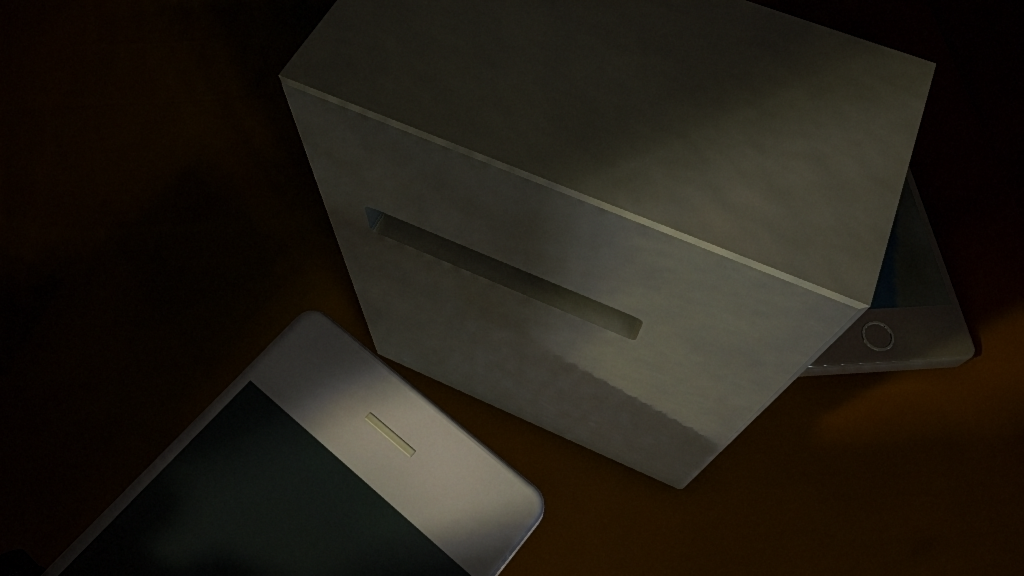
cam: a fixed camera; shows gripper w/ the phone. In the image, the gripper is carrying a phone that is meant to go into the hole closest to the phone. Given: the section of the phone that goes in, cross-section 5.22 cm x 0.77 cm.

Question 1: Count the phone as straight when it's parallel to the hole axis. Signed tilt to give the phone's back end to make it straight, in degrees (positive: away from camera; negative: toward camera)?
-8°
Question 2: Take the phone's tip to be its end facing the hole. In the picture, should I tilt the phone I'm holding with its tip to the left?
Yes
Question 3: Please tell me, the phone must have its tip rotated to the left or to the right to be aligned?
To the left.
